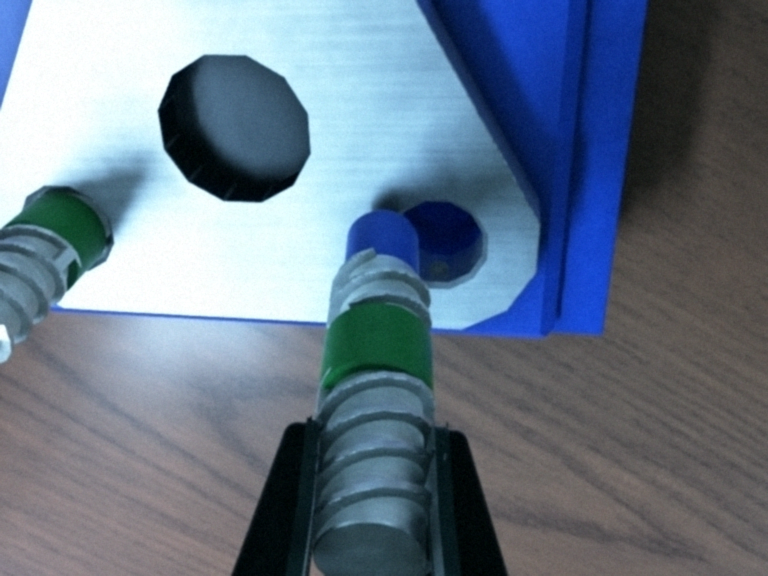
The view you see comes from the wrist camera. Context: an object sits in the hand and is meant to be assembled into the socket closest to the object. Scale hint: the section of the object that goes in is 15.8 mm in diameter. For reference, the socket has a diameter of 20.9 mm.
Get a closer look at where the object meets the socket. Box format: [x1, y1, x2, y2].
[220, 70, 520, 370]
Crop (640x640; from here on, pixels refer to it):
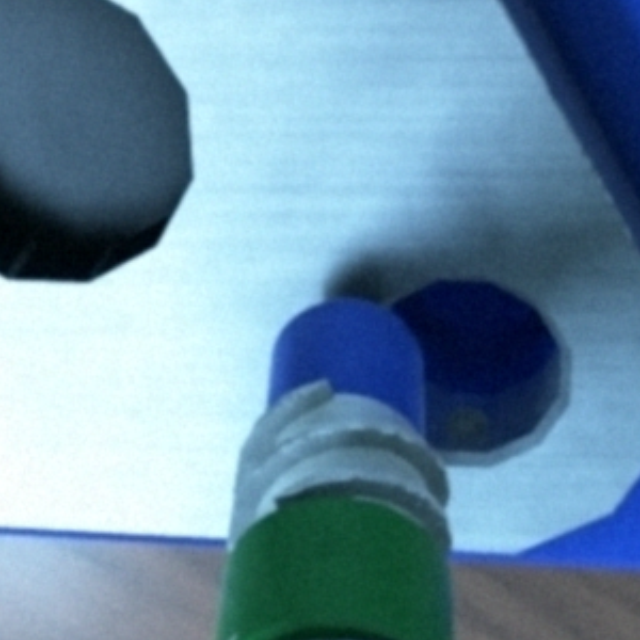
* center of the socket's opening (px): x=462, y=373
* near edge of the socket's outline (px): x=485, y=280
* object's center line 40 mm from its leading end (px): x=337, y=594
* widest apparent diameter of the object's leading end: 135 px
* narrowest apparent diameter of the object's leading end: 114 px
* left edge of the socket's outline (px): x=360, y=350
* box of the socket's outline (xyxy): [361, 279, 566, 462]
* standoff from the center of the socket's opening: 4.3 mm
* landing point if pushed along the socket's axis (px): x=352, y=331
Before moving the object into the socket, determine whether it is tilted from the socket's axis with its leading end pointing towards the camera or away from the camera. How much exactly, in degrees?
towards, 4°
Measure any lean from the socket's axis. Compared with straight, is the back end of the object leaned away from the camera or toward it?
Away from the camera
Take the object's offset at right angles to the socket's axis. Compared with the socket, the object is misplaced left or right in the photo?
Left
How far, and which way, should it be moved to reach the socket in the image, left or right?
12.5 mm right
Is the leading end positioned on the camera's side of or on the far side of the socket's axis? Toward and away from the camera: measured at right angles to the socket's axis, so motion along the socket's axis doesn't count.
camera's side
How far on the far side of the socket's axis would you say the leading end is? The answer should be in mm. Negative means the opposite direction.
-1.9
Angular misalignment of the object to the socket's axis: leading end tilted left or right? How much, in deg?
left, 7°
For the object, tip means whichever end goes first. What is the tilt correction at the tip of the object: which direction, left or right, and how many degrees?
Right, 7°
